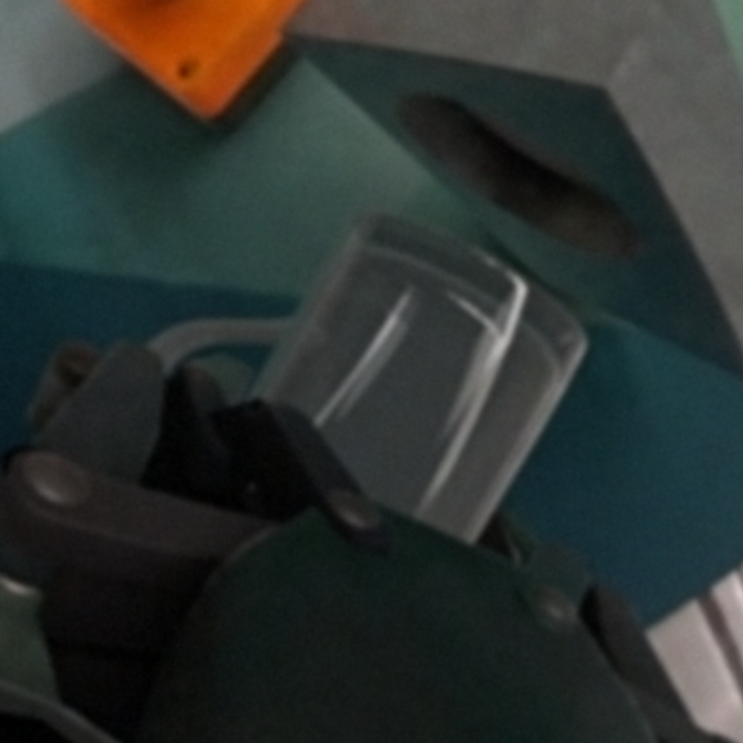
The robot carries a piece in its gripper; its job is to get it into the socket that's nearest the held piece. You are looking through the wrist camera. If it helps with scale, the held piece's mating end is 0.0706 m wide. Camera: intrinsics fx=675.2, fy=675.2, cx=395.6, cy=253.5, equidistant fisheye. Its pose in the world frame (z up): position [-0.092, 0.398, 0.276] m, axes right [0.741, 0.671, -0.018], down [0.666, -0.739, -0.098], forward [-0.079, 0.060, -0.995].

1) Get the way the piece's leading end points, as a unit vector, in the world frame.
[-0.20, 0.97, -0.14]
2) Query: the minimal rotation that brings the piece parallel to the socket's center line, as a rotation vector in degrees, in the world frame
[8, 1, -2]
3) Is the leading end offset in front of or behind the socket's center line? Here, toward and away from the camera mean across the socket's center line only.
behind
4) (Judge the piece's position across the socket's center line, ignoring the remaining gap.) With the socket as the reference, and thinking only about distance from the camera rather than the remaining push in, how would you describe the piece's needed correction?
Closer to the camera
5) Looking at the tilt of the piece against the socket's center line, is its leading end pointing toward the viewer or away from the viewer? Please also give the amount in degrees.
away, 8 deg
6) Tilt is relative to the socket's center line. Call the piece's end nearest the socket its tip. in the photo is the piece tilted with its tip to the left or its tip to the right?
left
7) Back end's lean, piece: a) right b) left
a
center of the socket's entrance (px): (515, 181)
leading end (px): (468, 283)
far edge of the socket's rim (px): (500, 208)
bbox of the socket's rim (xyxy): [394, 92, 642, 260]
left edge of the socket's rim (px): (394, 107)
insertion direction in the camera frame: [0.54, -0.84, 0.07]
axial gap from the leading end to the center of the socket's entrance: 26.3 mm
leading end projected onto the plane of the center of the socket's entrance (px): (520, 201)
